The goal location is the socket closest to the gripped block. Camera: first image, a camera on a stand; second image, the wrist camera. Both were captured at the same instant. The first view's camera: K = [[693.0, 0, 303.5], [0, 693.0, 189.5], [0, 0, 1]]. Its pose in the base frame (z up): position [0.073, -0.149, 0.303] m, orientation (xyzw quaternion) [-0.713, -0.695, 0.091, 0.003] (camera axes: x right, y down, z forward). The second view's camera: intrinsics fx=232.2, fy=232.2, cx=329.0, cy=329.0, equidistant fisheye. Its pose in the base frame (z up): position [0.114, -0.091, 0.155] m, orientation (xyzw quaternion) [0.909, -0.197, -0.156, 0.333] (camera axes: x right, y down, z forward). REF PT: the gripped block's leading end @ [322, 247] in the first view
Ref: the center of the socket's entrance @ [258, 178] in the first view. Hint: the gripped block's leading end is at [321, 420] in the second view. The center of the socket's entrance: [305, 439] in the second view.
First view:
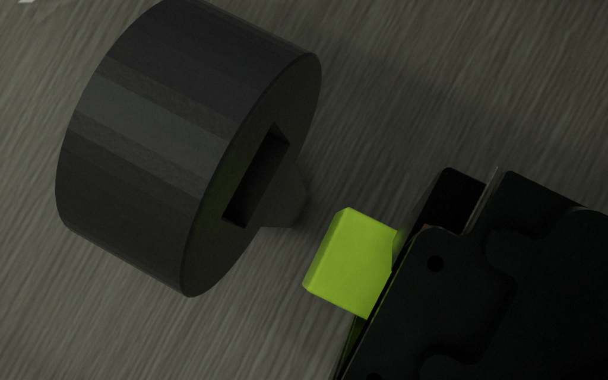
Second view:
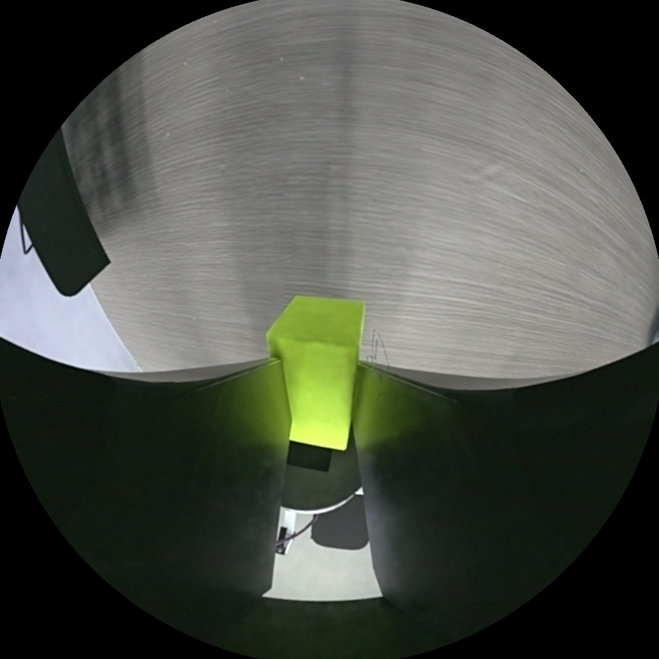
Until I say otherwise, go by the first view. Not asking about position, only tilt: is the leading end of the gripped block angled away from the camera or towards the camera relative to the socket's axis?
Towards
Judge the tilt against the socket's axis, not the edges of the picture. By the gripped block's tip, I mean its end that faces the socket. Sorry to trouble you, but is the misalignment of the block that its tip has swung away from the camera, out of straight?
No
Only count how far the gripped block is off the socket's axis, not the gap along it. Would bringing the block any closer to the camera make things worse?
No
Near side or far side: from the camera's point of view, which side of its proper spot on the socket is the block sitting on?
Far side
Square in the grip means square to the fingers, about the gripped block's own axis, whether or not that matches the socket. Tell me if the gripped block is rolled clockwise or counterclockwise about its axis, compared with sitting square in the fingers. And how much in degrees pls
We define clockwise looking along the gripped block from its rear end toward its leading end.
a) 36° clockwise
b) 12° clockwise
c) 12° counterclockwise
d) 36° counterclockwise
b
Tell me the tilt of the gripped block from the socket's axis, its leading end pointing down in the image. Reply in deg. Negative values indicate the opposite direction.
2
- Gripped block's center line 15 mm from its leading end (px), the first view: [371, 271]
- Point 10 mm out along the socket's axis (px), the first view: [289, 195]
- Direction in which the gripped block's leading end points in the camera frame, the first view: [-0.90, -0.44, -0.02]
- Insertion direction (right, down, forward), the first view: [-0.87, -0.46, 0.17]
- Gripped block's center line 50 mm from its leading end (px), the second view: [321, 316]
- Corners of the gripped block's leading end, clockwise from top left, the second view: [302, 394], [353, 402], [345, 451], [285, 439]
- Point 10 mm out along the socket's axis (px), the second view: [304, 432]
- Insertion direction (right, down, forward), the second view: [-0.02, 0.73, 0.68]
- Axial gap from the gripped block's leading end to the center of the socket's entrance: 0.0249 m
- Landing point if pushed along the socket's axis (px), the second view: [322, 440]
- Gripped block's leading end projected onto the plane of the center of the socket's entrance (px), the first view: [244, 206]
